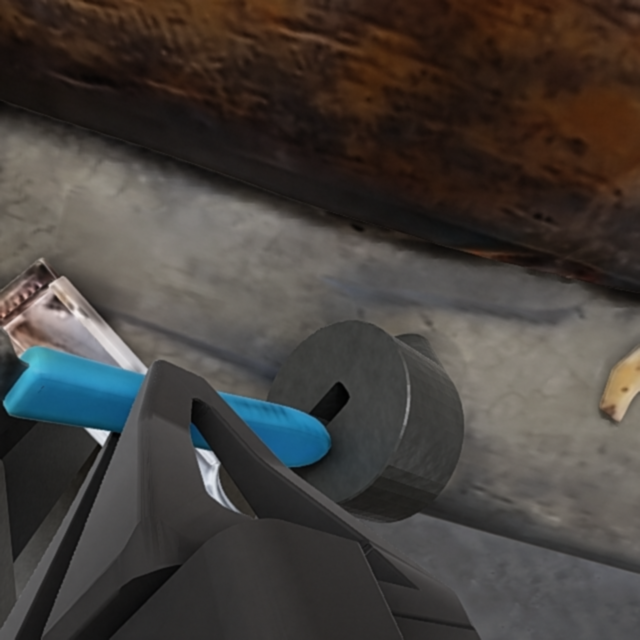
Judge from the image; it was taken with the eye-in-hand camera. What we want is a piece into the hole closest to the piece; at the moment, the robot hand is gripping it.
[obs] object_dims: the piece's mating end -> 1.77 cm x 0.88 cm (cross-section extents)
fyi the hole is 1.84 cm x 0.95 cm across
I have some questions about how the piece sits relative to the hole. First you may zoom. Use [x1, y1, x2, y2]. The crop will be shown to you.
[160, 330, 400, 570]
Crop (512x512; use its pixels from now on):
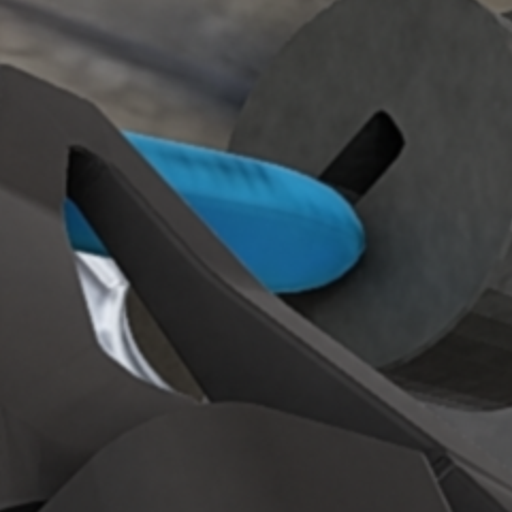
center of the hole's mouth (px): [357, 166]
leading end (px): [342, 247]
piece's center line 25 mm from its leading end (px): [235, 224]
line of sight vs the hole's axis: 43.9 degrees
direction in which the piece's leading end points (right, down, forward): [0.58, 0.29, 0.76]
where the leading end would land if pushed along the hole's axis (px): [347, 248]
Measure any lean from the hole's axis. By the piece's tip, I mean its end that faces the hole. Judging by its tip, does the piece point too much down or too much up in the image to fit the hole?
up
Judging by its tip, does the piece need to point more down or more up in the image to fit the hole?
down
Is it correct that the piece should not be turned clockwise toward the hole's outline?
Yes
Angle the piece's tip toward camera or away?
toward
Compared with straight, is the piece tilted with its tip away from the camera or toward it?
It's tilted with its tip away from the camera.
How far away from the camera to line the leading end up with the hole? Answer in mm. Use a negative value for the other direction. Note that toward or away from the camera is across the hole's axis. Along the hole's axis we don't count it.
4.2
